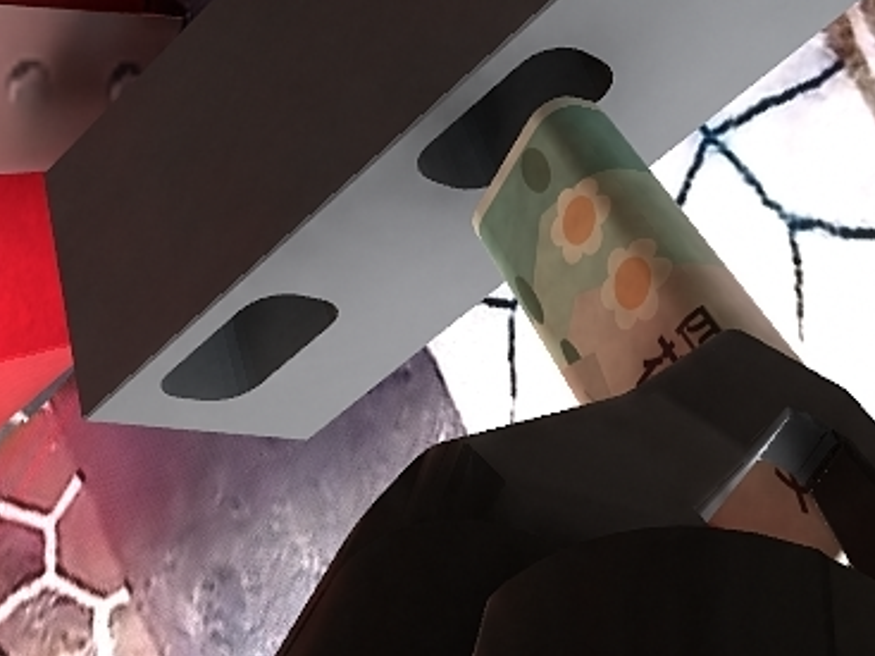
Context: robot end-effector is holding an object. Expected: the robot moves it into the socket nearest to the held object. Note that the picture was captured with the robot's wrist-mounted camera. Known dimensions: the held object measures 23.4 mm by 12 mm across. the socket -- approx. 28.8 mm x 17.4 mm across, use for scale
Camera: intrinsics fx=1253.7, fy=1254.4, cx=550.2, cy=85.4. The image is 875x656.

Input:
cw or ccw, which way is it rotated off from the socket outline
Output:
ccw

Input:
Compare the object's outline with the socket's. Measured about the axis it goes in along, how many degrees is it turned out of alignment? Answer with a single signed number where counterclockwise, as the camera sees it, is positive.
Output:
+12 degrees

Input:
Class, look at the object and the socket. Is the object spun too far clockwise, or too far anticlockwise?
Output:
anticlockwise

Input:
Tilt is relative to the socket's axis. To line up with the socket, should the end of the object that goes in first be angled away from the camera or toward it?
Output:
toward

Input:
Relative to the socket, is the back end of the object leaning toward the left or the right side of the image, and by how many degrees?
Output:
Toward the right side, 8 degrees
